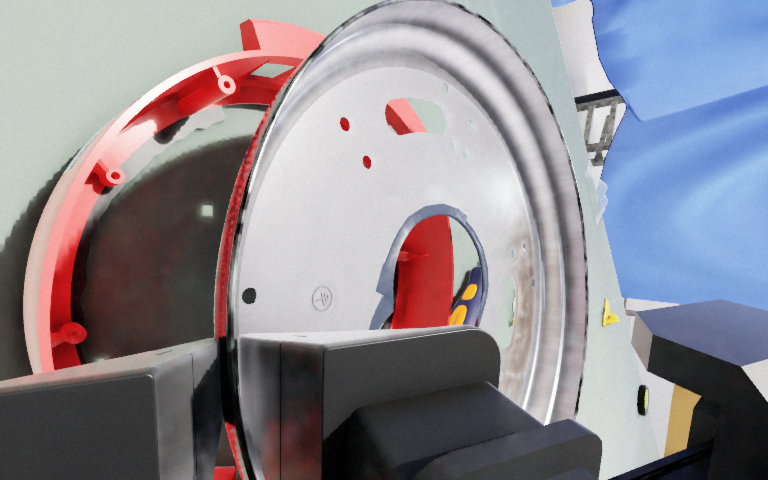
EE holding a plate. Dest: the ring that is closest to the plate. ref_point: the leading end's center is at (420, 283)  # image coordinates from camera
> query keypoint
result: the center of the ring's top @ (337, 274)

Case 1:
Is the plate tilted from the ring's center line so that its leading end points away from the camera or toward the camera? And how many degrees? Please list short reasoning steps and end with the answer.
If it were straight, the plate would be seen about 54° from end-on
It's seen about 51° from end-on
Its tail end leans 54 - 51 = 3° toward the camera, so its leading end points away from the camera
So: away, 3°
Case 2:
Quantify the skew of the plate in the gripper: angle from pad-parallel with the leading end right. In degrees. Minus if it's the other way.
-22
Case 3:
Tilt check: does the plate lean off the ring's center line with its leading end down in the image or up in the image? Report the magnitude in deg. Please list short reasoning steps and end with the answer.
Leading end at (420, 283)
30 mm back along its center line: (475, 286)
If it were straight, that would be at (477, 289)
The difference has a component of 3.3 px up in the image
At about 2.4 px/mm, that's 3.3 / 2.4 = 1.4 mm
Its tail end leans asin(1.4 / 30) = 3° that way, so its leading end points down in the image
So: down, 3°
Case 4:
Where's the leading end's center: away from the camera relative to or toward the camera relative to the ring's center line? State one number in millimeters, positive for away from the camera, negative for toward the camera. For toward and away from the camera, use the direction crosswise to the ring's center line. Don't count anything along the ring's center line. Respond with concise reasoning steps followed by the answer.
Leading end at (420, 283), ring at (337, 274)
Gap along the axis ≈ 39.1 mm
Pushed straight on, it lands at (361, 277)
Its miss has a component of 24.4 px away from the camera
Scale that way ≈ 1.4 px/mm
Offset = 24.4 / 1.4 = 17.4 mm
So: 17.4
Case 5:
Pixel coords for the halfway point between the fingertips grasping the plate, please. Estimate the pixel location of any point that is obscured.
(233, 348)
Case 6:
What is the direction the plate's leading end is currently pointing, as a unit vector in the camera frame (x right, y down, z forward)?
[-0.71, 0.05, 0.70]
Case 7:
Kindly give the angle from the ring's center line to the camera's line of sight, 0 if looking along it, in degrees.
42°
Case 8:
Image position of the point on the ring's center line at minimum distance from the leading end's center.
(396, 280)
